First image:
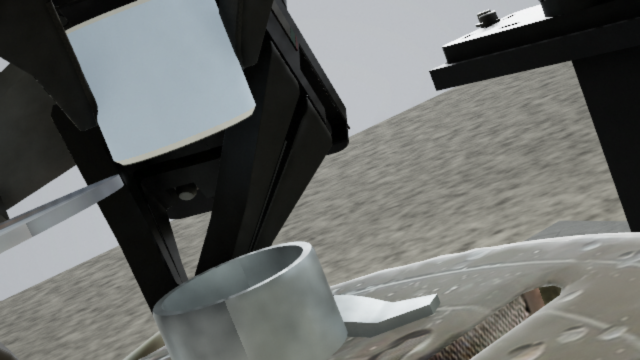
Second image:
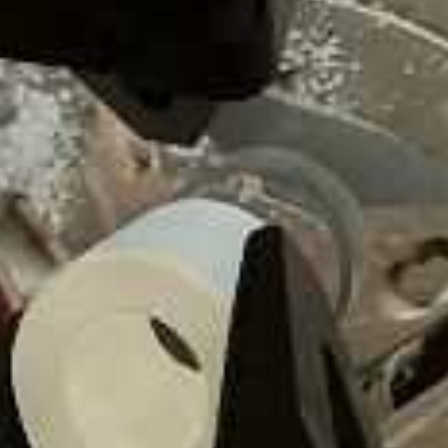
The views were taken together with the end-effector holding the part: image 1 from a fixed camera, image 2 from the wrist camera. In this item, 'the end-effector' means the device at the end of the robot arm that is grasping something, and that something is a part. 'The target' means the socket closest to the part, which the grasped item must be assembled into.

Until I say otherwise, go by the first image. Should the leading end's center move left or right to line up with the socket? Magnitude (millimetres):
2.6 mm left

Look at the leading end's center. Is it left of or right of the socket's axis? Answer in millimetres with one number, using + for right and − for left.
2.6

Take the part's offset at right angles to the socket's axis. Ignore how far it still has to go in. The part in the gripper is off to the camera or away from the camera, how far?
Away from the camera, 2.3 mm.

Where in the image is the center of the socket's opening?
[232, 277]

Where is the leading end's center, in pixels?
[187, 138]

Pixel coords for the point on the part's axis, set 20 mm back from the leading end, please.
[154, 56]

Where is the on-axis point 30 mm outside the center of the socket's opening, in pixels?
[182, 157]

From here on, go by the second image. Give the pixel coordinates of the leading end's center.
[207, 308]

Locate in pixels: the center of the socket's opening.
[249, 266]

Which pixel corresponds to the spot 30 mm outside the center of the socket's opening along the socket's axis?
[201, 319]

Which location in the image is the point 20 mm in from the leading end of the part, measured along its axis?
[164, 355]

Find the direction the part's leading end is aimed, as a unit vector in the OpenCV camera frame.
[0.32, 0.00, 0.95]

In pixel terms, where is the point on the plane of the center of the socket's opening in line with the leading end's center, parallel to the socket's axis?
[258, 252]

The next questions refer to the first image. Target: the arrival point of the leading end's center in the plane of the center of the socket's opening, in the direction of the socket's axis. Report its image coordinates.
[242, 270]
